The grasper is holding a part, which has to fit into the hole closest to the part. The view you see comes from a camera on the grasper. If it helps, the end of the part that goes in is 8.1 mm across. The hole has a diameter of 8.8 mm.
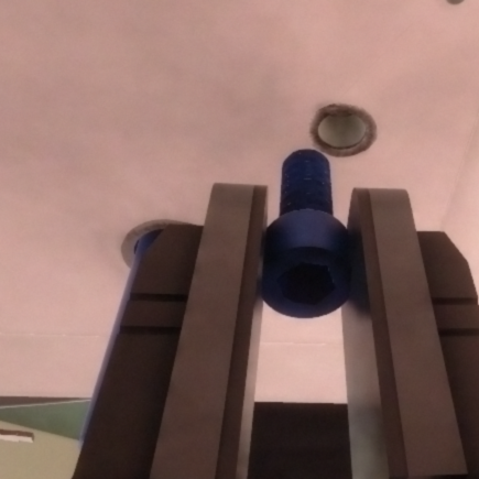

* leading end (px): (306, 167)
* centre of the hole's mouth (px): (342, 131)
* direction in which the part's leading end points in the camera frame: [-0.08, -0.48, 0.87]
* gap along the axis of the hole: 10.1 mm
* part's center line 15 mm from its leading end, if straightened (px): (304, 235)
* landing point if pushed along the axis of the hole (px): (307, 130)

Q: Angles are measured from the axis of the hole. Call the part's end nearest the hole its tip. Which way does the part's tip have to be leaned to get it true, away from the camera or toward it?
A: Toward

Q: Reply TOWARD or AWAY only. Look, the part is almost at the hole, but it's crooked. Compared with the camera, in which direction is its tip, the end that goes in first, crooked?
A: AWAY

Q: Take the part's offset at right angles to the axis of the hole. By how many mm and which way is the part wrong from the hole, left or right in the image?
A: 6.4 mm left

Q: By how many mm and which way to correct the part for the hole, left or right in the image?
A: 6.4 mm right

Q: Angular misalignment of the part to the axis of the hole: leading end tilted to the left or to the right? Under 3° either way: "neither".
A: neither

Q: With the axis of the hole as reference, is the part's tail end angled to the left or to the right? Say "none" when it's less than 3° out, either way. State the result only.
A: none
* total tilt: 10°
